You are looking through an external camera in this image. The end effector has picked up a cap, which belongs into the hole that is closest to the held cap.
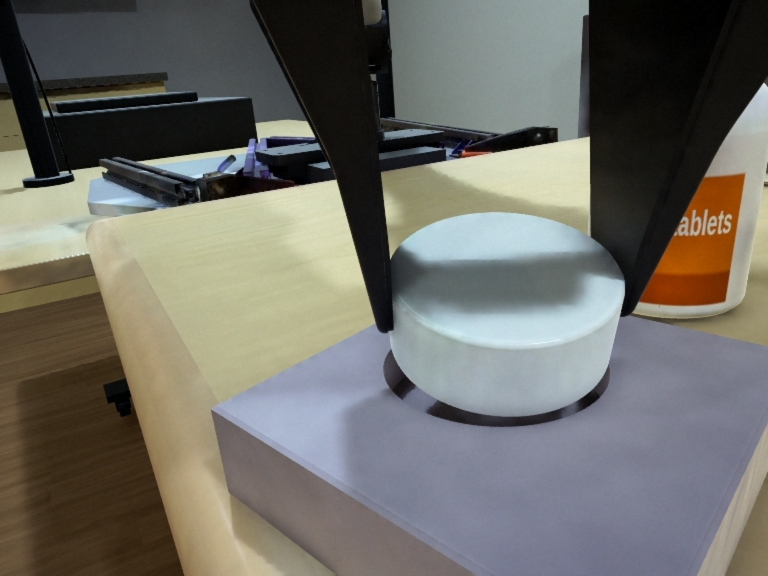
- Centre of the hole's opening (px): (492, 361)
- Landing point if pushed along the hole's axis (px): (496, 362)
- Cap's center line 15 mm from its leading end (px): (501, 275)
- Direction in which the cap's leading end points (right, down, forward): [0.05, 0.80, 0.59]

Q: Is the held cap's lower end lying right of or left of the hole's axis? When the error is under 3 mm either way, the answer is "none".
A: none

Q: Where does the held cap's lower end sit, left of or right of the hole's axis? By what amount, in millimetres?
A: Right, 0.9 mm
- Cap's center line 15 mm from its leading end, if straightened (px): (496, 266)

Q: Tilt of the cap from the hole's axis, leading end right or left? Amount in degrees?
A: Left, 4 degrees
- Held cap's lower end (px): (496, 334)
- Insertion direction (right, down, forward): [0.07, 0.93, 0.36]
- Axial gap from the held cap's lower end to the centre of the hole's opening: 6.5 mm

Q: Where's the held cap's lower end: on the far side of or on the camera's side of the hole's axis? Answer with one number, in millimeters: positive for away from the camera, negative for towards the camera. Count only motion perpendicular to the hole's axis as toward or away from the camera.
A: -0.2

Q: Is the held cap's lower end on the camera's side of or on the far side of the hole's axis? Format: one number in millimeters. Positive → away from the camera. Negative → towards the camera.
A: -0.2

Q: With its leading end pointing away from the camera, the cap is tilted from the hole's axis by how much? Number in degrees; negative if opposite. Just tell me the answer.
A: +15

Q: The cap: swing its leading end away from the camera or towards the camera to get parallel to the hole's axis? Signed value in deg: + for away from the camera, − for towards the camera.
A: -15
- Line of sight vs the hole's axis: 61 degrees
